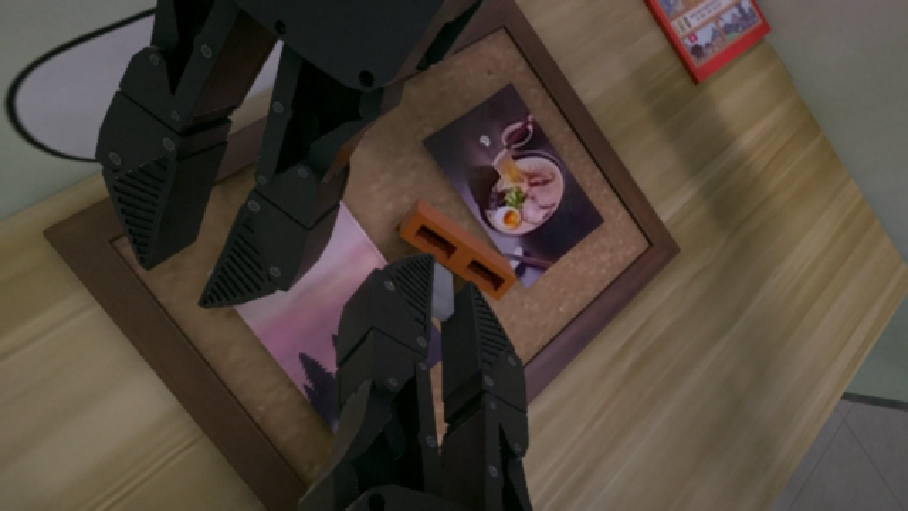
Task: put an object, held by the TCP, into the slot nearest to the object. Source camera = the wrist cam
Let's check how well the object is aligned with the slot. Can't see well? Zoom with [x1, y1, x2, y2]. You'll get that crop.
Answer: [350, 180, 500, 330]
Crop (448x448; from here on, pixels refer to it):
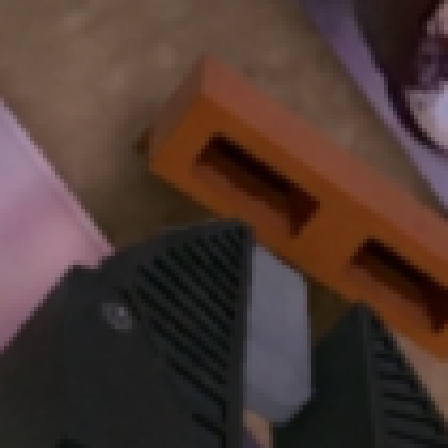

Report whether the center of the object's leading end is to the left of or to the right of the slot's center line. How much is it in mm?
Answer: 2.6 mm left

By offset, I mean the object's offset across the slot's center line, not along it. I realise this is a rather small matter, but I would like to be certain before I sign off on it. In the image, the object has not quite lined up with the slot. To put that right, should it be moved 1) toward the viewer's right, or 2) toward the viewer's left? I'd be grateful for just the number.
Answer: 1

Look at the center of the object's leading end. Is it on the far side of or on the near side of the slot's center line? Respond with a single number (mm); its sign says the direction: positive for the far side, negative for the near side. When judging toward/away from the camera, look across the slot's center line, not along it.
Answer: 12.1

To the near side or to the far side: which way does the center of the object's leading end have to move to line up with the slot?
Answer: Near side

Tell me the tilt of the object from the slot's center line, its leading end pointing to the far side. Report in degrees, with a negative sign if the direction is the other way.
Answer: -6

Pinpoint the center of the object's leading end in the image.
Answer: (244, 259)

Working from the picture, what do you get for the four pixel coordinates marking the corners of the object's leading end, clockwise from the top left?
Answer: (212, 212), (304, 274), (276, 304), (184, 244)

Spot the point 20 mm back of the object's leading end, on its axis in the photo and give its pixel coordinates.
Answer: (246, 313)

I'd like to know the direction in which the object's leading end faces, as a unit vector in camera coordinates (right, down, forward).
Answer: [-0.07, -0.48, 0.87]

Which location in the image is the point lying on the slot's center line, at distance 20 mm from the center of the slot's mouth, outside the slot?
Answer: (256, 225)

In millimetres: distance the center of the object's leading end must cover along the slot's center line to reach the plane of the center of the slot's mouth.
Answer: 9.2 mm

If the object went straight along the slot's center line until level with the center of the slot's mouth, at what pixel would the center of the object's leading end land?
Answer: (244, 241)

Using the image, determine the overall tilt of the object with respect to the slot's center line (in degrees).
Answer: 6
